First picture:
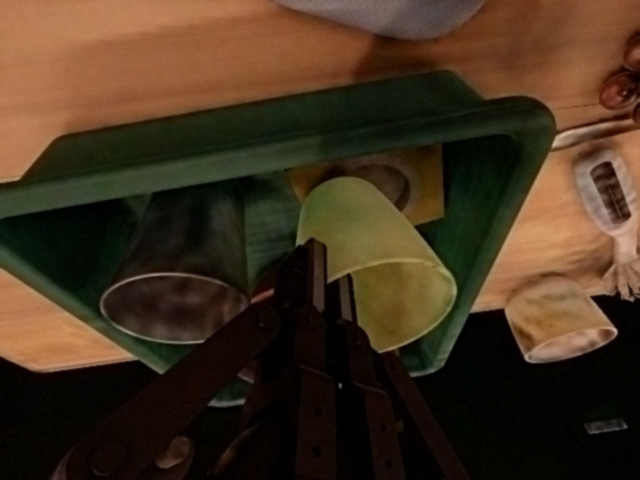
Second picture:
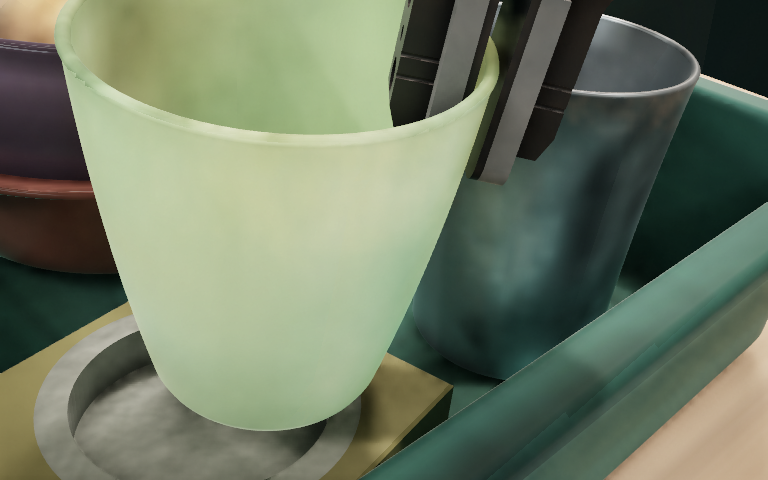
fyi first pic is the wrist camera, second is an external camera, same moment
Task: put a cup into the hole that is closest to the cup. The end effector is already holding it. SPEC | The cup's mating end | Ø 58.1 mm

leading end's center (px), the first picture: (340, 209)
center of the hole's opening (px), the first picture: (366, 200)
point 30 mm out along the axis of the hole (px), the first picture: (377, 234)
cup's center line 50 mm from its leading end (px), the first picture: (359, 266)
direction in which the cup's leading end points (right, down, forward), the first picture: [-0.16, -0.68, 0.71]
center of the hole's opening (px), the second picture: (203, 394)
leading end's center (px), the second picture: (267, 348)
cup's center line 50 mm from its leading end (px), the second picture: (277, 174)
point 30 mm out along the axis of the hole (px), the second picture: (201, 287)
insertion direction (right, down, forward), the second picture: [-0.10, 0.85, 0.52]
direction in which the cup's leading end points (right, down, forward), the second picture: [-0.12, 0.79, 0.60]
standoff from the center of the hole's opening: 5 mm
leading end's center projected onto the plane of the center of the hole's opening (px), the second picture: (267, 363)
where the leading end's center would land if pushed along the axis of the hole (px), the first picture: (339, 205)
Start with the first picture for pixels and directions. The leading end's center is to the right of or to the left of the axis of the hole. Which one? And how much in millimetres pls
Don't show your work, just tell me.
left, 18 mm
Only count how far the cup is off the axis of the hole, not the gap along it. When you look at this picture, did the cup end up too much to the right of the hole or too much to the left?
left
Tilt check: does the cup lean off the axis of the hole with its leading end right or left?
left
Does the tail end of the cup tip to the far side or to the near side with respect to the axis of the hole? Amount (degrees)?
near side, 5°
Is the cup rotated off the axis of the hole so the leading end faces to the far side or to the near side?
far side
